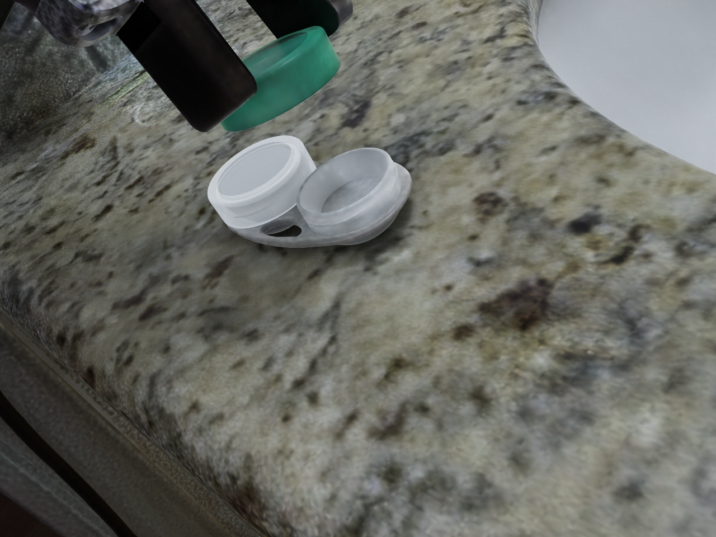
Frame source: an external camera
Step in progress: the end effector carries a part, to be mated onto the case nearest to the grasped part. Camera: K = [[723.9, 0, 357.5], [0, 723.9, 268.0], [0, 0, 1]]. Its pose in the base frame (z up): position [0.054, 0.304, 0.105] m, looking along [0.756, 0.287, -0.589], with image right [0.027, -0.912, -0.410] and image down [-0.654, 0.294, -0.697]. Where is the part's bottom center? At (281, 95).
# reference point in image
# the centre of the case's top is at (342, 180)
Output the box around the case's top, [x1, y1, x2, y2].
[295, 146, 391, 215]

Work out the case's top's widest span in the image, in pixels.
106 px

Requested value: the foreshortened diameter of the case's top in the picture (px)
52 px

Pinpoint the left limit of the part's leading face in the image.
(224, 128)

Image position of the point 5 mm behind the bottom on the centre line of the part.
(270, 75)

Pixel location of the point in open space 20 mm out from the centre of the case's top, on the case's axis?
(306, 115)

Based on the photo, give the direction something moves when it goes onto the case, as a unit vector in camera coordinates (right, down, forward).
[0.41, 0.70, 0.59]

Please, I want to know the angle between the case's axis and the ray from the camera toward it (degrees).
61 deg

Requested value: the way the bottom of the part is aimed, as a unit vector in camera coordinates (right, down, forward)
[0.45, 0.76, 0.46]

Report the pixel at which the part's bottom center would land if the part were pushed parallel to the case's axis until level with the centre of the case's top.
(333, 187)

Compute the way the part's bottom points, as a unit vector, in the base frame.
[-0.14, -0.05, -0.99]

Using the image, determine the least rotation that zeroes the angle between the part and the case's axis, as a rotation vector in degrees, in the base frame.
[3, -8, 0]

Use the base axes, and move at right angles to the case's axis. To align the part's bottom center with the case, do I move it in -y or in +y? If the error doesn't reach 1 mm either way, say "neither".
-y

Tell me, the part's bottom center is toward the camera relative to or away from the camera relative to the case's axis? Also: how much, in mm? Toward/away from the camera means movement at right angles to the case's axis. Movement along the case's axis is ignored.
toward, 1 mm

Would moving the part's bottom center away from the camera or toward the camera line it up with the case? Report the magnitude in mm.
away, 1 mm

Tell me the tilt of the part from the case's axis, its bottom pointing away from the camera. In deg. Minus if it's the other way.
-8

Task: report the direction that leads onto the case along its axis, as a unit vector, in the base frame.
[0.00, 0.00, -1.00]
